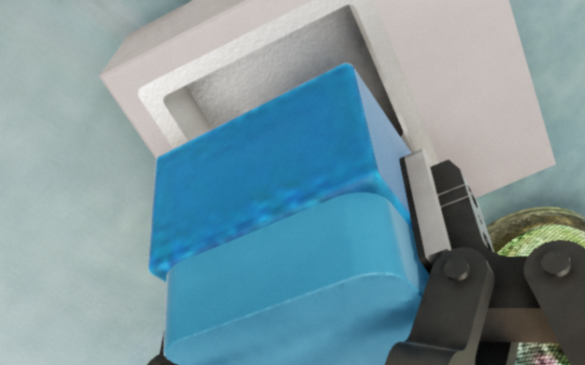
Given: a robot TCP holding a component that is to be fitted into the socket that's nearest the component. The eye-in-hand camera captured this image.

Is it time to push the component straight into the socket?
Not yet. Swing the component's tail end 22° toward the viewer, pivoting on its leading end. Twist it 6° clockwise, as seen from its tail end. Then slide it straight in.
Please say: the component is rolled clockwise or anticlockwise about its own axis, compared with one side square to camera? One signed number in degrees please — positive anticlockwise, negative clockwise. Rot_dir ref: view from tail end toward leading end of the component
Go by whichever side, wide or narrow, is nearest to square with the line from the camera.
25
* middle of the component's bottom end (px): (301, 170)
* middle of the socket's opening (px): (300, 139)
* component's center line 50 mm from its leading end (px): (322, 320)
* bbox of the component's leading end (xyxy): [153, 57, 432, 248]
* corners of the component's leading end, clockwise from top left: (153, 155), (348, 57), (432, 182), (269, 248)
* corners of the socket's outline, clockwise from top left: (160, 97), (353, 1), (426, 176), (258, 249)
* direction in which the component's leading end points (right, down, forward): [-0.10, -0.78, 0.61]
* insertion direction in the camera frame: [-0.06, -0.49, 0.87]
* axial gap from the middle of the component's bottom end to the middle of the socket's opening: 21.3 mm
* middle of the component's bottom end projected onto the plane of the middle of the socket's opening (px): (297, 140)
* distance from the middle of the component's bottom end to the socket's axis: 1.2 mm
